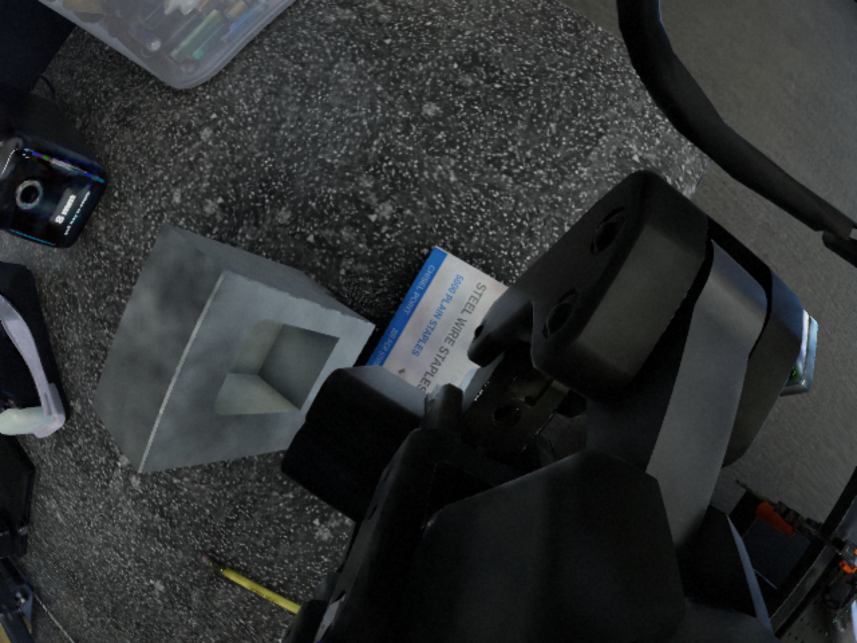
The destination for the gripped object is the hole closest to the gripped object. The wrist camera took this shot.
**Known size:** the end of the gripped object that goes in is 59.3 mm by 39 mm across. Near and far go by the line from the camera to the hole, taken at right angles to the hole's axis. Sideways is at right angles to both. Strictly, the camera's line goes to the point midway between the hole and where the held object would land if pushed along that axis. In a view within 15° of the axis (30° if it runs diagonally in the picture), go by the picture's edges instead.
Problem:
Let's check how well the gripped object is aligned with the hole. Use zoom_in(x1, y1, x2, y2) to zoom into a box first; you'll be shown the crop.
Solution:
zoom_in(80, 280, 410, 610)
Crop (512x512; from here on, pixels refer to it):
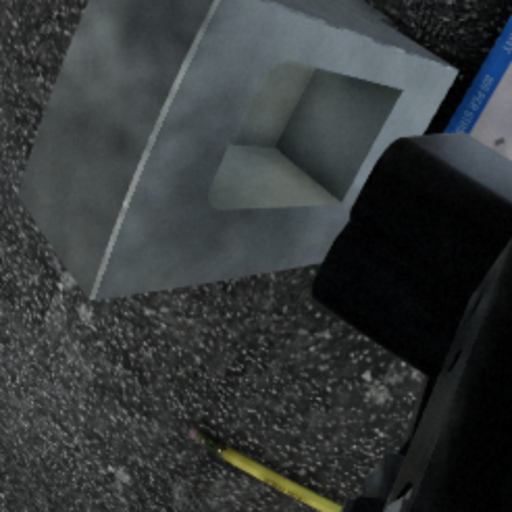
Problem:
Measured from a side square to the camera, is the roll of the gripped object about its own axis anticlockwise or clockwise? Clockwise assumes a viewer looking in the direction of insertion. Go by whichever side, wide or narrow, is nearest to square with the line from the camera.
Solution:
anticlockwise
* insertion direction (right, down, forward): [-0.82, -0.48, 0.31]
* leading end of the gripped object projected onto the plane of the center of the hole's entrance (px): (302, 135)
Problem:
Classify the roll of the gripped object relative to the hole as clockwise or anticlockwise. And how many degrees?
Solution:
2 degrees clockwise
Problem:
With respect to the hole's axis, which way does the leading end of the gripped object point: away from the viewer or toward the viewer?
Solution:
toward
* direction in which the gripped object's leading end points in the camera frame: [-0.86, -0.50, 0.14]
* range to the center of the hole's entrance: 17.0 cm
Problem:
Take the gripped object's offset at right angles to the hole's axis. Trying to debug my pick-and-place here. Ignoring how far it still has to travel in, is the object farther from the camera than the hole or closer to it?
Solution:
Closer
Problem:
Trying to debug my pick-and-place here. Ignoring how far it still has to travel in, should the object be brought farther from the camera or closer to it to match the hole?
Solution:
Farther
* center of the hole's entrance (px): (311, 143)
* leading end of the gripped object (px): (389, 204)
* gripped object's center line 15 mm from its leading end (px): (445, 239)
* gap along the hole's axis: 29.4 mm
